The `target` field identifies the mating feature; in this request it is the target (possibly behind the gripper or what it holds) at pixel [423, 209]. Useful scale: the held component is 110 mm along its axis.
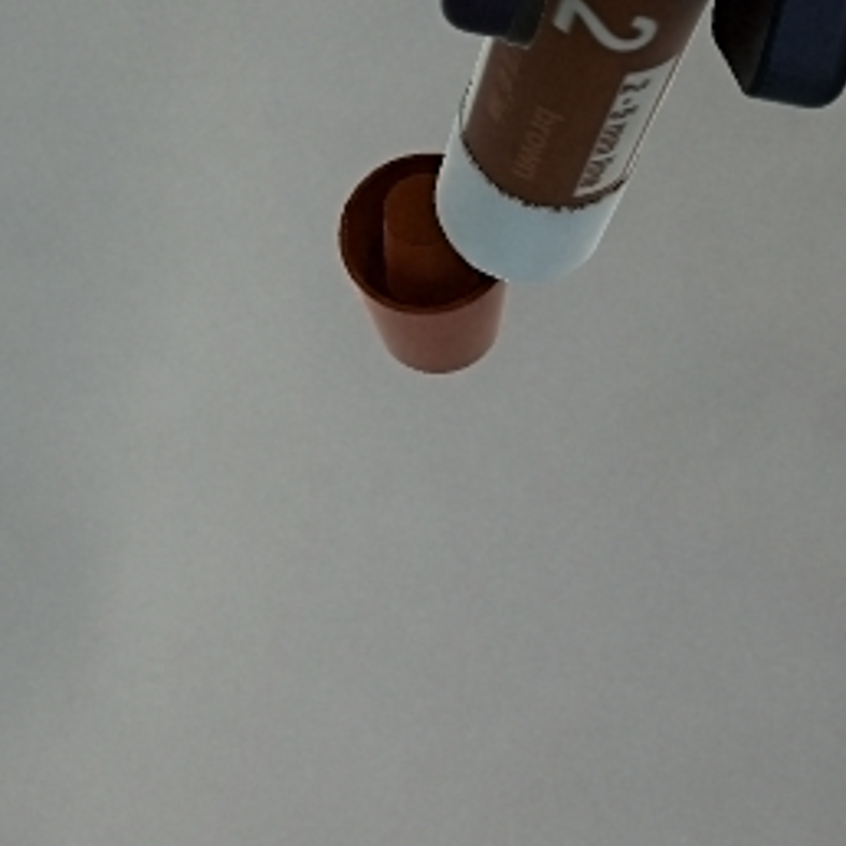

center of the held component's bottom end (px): (519, 208)
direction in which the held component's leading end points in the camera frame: [-0.16, 0.34, 0.93]
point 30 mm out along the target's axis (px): (403, 62)
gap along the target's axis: 2.3 mm
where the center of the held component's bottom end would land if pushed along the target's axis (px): (519, 218)

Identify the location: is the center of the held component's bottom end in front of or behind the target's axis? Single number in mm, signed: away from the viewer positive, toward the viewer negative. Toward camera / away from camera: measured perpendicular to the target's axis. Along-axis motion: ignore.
-2.0

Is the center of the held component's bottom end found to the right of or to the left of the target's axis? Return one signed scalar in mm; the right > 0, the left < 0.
9.8

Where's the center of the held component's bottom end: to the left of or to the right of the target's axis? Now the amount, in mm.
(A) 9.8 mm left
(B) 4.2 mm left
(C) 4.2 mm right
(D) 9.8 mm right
D

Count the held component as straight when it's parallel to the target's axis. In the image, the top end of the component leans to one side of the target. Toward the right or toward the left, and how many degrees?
Toward the right, 12°
